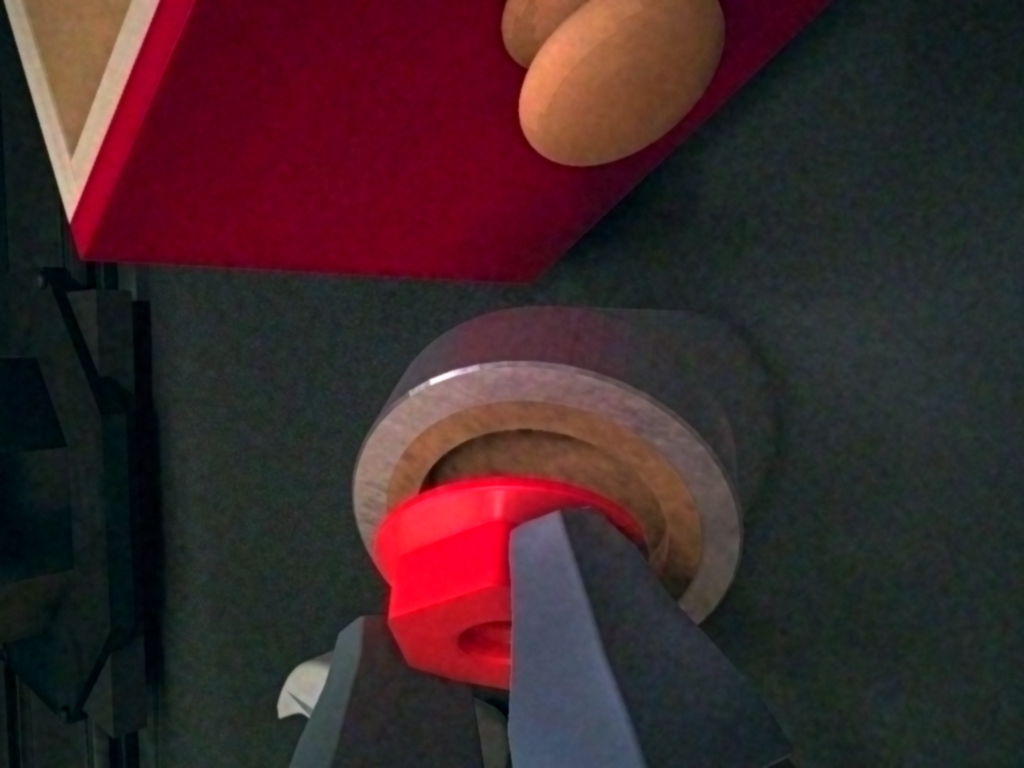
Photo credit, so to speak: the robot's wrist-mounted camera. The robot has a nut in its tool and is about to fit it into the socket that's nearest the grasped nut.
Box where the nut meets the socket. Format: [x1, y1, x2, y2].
[290, 140, 890, 740]
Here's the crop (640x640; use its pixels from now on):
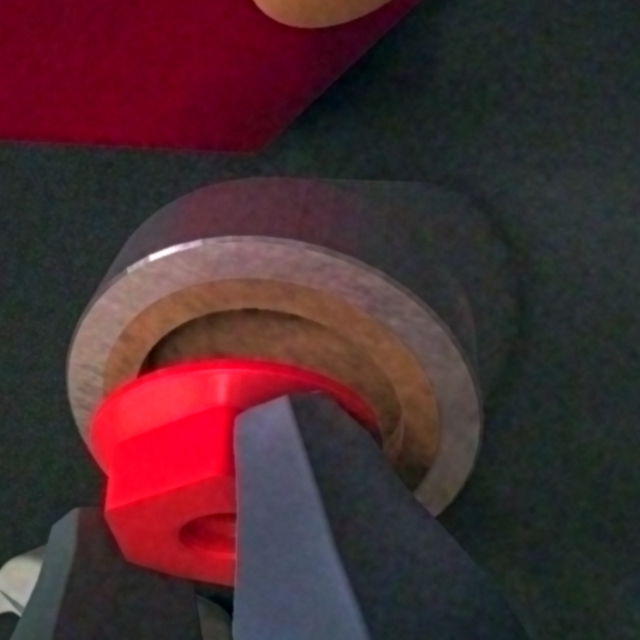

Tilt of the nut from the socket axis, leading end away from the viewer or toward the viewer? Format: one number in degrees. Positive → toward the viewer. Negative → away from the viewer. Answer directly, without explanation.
15

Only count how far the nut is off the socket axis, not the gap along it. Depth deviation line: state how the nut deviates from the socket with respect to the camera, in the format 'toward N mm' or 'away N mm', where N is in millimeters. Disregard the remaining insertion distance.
toward 11.4 mm

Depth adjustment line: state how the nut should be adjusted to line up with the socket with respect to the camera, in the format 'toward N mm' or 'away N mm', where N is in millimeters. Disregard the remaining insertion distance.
away 11.4 mm
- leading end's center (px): [236, 440]
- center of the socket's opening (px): [265, 420]
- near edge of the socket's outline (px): [292, 313]
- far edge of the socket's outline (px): [242, 509]
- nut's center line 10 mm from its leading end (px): [235, 517]
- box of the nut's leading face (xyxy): [91, 357, 382, 503]
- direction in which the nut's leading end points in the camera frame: [0.02, -0.74, 0.67]
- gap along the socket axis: 16.7 mm
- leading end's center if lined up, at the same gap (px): [245, 506]
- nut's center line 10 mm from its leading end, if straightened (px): [220, 501]
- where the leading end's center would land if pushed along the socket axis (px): [258, 357]
